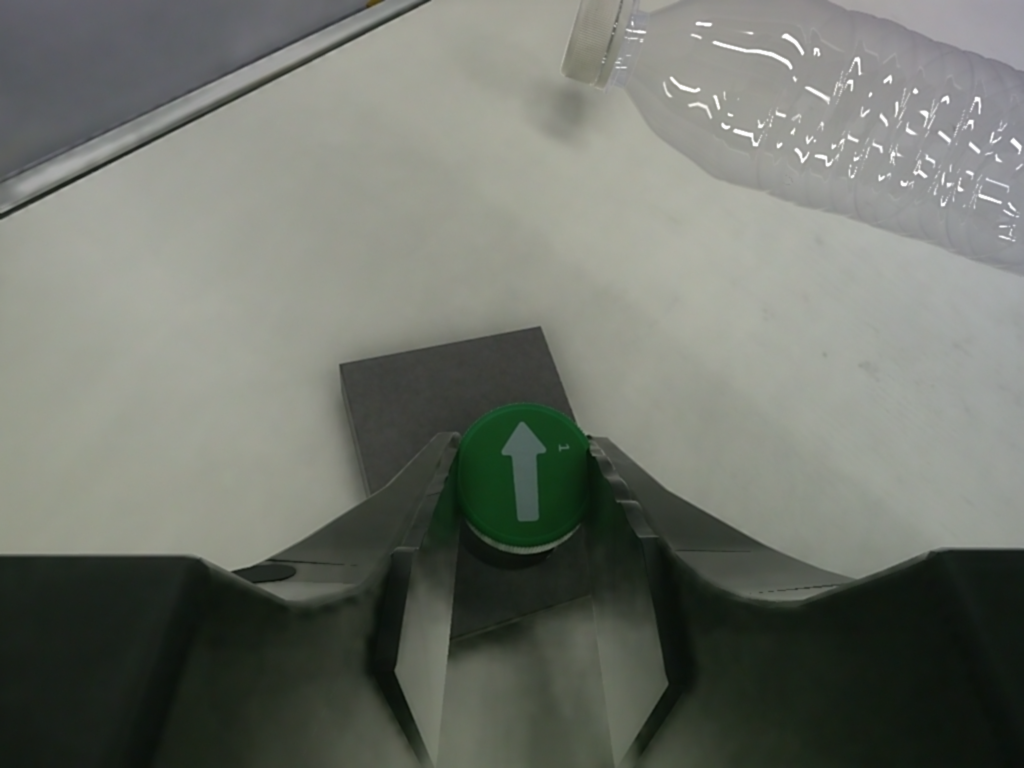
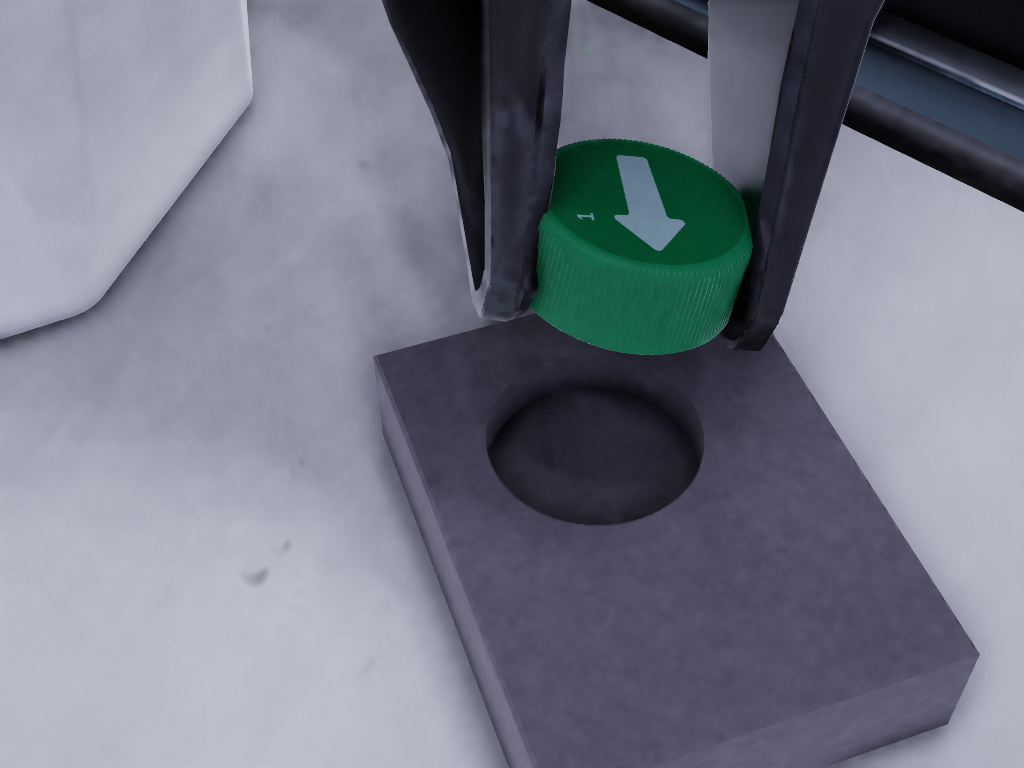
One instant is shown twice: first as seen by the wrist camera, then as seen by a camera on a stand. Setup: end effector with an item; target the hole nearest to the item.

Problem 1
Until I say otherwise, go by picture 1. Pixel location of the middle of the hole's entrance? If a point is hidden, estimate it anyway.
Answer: (510, 507)
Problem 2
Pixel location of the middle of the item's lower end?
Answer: (523, 482)
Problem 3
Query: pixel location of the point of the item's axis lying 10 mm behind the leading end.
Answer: (524, 474)
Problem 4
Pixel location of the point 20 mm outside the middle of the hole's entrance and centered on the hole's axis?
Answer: (526, 484)
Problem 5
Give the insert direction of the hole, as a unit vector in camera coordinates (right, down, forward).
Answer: [-0.19, 0.42, 0.89]
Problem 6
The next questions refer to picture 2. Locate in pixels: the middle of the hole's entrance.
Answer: (594, 435)
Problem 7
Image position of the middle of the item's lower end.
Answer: (621, 279)
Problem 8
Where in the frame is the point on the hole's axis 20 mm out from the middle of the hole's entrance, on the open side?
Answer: (599, 342)
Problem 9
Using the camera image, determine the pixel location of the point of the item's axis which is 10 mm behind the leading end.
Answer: (639, 217)
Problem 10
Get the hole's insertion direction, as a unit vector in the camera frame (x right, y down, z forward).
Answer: [0.01, 0.65, 0.76]
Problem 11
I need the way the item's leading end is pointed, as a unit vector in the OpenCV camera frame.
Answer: [-0.17, 0.73, 0.66]
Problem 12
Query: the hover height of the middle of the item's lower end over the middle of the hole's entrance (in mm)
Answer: 29.3 mm
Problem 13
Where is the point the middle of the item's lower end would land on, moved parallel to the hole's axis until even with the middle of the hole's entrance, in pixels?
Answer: (612, 421)
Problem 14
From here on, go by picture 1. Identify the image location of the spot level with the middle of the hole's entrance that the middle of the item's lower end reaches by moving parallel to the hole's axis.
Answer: (499, 516)
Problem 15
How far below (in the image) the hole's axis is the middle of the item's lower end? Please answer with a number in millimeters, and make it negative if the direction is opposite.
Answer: +2.5
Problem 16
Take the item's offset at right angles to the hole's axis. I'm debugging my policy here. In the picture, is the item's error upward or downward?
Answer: Downward
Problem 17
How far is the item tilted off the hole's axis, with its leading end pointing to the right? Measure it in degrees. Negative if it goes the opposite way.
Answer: +11
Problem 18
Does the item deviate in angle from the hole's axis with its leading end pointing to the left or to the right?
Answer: Right
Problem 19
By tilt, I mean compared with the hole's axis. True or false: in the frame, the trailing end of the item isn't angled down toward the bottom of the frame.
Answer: False
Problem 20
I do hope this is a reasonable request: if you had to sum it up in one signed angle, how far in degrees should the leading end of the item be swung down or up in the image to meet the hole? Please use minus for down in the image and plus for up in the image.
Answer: -7°
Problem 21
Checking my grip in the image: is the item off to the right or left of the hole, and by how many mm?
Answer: Left, 2.7 mm
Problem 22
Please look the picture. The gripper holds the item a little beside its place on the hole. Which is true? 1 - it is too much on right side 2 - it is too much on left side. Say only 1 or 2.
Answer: 2
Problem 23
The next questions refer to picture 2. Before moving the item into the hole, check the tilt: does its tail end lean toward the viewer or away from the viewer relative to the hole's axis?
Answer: Away
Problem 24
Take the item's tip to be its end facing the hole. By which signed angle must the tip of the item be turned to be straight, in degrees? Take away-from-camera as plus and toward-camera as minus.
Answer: +8°
